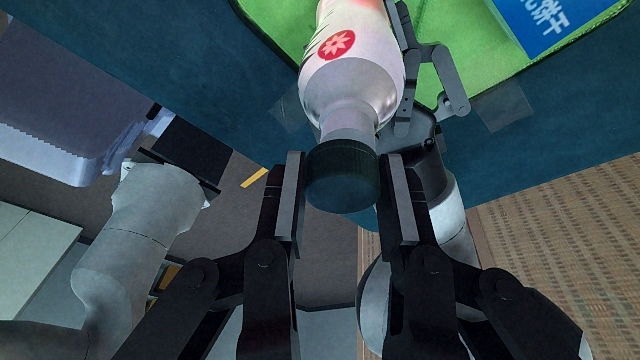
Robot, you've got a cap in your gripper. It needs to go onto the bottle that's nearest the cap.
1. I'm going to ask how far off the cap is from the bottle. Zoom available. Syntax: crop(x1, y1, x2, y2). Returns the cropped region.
crop(260, 70, 410, 220)
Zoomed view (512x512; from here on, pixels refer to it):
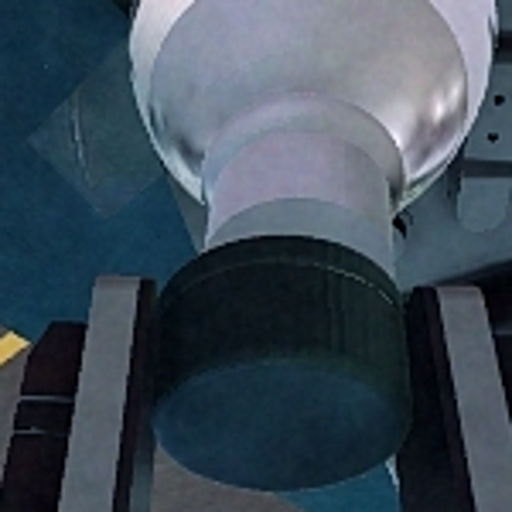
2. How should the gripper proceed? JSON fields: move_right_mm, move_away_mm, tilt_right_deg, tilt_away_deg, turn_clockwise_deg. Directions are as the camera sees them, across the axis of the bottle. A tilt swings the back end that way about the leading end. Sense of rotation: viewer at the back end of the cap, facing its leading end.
{"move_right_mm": 2.3, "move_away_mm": 3.5, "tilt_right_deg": -4, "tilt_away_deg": -3, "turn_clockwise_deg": 0}
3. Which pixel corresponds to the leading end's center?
[277, 319]
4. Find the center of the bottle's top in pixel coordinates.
[297, 274]
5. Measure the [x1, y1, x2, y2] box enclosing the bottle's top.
[202, 198, 393, 337]
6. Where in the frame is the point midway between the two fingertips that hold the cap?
[280, 368]
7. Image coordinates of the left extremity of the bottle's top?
[201, 270]
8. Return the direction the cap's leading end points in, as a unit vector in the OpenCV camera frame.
[0.03, -0.81, 0.58]
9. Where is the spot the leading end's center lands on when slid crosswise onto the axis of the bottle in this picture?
[294, 338]
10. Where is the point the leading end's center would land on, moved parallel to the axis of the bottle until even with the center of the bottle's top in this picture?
[281, 255]
